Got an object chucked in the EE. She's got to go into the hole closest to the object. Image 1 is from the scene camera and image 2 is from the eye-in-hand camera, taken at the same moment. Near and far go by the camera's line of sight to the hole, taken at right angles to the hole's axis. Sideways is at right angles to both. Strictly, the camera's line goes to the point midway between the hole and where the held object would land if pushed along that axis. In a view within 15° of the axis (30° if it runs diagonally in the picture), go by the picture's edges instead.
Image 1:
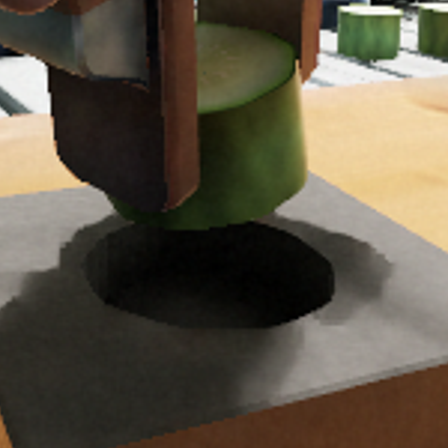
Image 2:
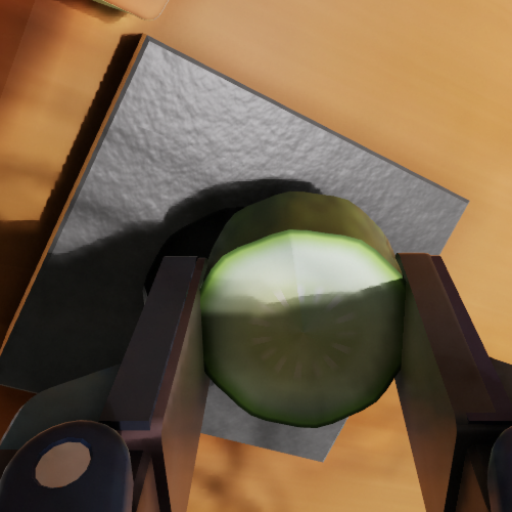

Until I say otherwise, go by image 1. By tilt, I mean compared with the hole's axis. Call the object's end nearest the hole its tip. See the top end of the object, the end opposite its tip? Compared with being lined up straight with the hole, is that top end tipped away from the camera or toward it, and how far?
Toward the camera, 13 degrees.

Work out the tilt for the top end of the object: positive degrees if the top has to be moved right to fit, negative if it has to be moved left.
+9°

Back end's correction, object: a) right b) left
a

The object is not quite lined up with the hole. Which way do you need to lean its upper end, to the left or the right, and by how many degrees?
To the right, 9°

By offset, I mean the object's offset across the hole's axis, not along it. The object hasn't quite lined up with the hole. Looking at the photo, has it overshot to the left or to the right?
It has overshot to the left.

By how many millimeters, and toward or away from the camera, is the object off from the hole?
12.5 mm away from the camera.

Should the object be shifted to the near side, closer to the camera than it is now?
Yes
